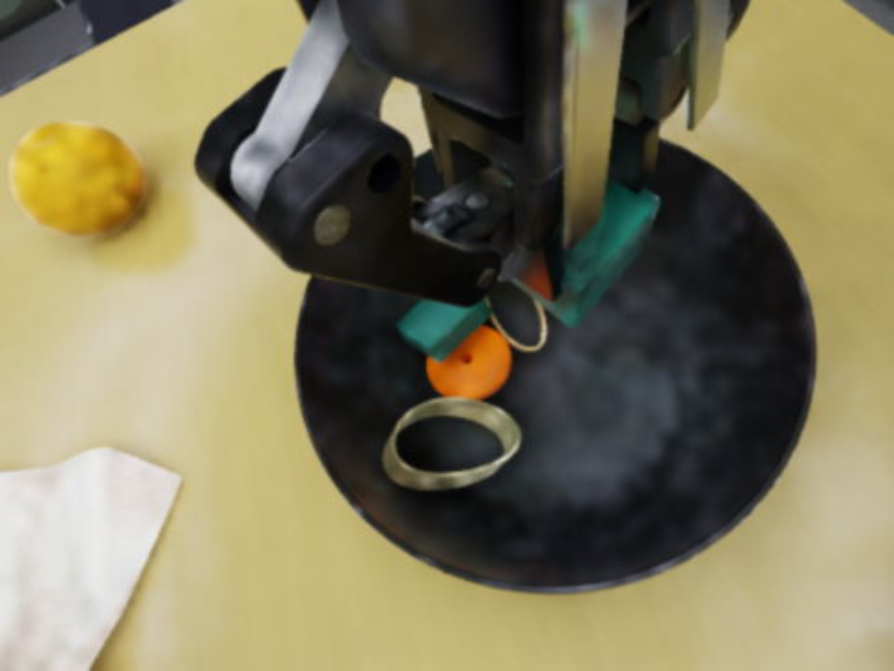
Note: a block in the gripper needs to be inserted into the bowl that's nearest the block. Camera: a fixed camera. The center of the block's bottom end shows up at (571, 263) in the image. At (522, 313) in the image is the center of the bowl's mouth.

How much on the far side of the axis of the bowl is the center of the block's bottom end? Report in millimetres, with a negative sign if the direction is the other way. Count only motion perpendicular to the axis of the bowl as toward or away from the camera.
15.5

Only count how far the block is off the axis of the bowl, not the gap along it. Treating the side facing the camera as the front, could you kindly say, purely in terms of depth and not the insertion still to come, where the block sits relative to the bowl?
Behind it

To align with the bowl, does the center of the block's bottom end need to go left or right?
left

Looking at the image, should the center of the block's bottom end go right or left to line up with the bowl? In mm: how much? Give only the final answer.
17.1 mm left

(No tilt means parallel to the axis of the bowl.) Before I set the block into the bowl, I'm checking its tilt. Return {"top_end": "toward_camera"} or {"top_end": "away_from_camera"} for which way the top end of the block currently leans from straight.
{"top_end": "toward_camera"}

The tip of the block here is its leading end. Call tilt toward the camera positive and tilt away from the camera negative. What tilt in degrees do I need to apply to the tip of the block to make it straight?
+7.5°

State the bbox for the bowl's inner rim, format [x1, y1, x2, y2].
[299, 124, 807, 585]

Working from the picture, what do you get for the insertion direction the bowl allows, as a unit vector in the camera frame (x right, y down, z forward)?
[0.25, 0.41, 0.88]

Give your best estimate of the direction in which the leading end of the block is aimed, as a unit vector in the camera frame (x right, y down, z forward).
[0.21, 0.29, 0.93]

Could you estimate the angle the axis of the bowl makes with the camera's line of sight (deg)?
24.4

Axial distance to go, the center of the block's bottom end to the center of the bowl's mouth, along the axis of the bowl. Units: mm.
4.2 mm

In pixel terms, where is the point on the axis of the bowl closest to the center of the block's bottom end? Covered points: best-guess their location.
(521, 308)

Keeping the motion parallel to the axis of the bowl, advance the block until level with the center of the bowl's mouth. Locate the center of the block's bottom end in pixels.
(571, 269)
